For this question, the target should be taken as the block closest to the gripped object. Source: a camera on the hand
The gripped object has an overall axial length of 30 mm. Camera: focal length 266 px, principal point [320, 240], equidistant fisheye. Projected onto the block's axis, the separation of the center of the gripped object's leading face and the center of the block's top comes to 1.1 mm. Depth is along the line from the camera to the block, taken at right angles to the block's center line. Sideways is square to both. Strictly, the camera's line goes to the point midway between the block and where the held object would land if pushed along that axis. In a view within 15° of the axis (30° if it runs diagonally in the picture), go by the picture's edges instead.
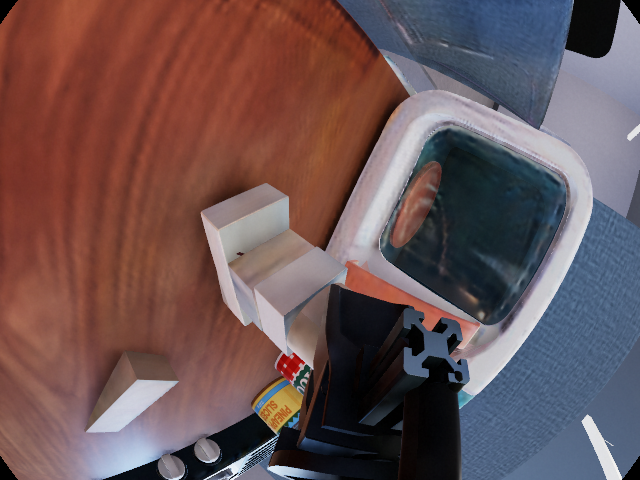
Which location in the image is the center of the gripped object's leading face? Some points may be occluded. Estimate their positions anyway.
[317, 316]

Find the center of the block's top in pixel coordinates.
[316, 316]

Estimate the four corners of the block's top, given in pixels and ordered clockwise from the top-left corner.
[283, 316], [348, 267], [338, 314], [287, 357]

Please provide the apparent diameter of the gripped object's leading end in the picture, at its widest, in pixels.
83

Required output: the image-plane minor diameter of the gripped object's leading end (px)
28

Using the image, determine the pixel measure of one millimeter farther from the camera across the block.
0.9

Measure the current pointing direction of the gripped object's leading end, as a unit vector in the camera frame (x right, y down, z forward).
[-0.72, -0.49, 0.49]

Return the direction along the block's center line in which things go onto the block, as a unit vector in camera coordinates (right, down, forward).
[-0.71, -0.50, 0.50]

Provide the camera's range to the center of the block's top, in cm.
9.8 cm

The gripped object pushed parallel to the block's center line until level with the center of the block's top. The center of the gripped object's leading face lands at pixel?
[314, 314]

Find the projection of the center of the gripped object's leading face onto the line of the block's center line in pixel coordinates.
[318, 317]

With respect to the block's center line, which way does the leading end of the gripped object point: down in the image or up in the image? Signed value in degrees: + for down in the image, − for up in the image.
1.0

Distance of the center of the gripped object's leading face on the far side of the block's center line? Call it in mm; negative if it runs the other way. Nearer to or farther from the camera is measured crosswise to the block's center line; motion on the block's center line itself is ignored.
-2.5
